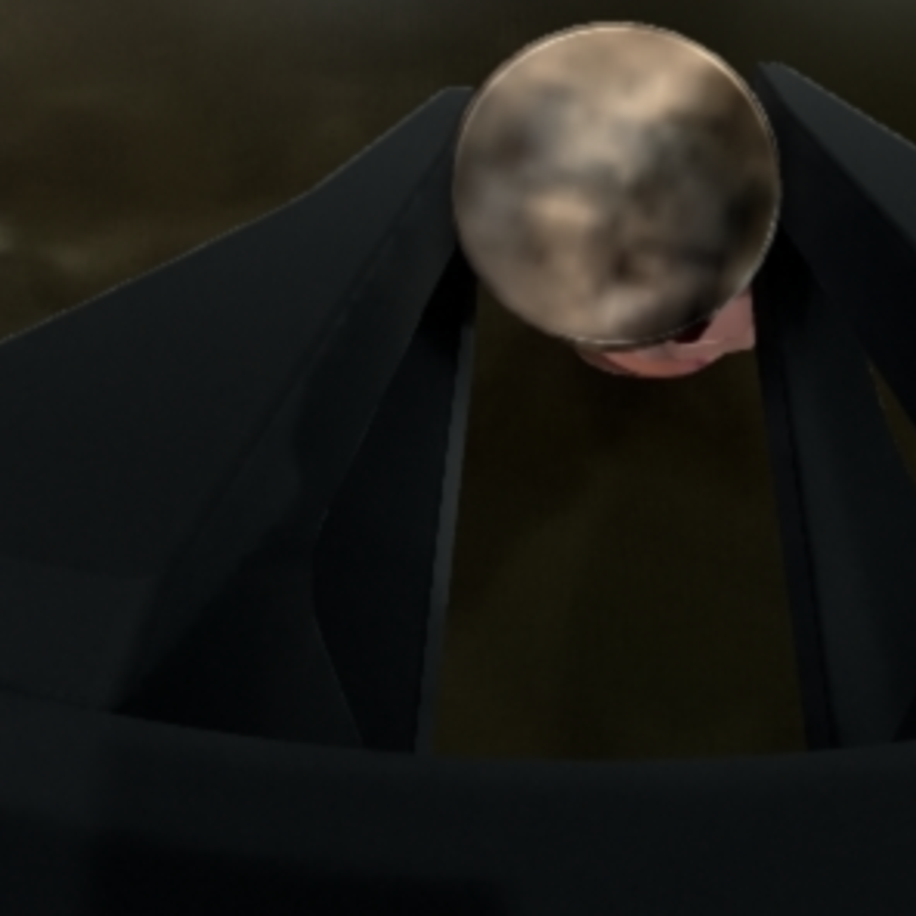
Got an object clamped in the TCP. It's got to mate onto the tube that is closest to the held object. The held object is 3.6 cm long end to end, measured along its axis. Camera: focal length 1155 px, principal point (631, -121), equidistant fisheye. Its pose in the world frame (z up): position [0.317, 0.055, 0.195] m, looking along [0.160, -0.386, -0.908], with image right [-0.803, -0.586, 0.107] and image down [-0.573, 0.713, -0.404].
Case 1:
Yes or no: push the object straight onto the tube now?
No. Tilt the object's rear end 5 degrees to the right, pivoting on its leading end. Shift the object 10 mm to the right and 4 mm toward the bottom of the picture. Then push it straight on.
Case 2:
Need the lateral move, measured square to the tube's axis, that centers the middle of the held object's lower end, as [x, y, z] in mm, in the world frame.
[-10.2, -3.1, 0.0]
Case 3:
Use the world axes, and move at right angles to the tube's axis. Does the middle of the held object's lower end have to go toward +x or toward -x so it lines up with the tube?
-x
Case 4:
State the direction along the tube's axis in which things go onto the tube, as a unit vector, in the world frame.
[0.00, 0.00, -1.00]
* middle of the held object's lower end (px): (613, 233)
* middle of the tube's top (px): (701, 268)
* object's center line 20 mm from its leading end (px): (614, 207)
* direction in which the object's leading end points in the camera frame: [-0.02, 0.41, 0.91]
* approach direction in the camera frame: [-0.11, 0.40, 0.91]
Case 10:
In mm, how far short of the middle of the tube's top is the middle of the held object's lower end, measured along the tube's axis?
Hard to tell from nearly end-on: about 0 to 13 mm. A side view would settle it.
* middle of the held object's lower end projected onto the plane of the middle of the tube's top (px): (610, 237)
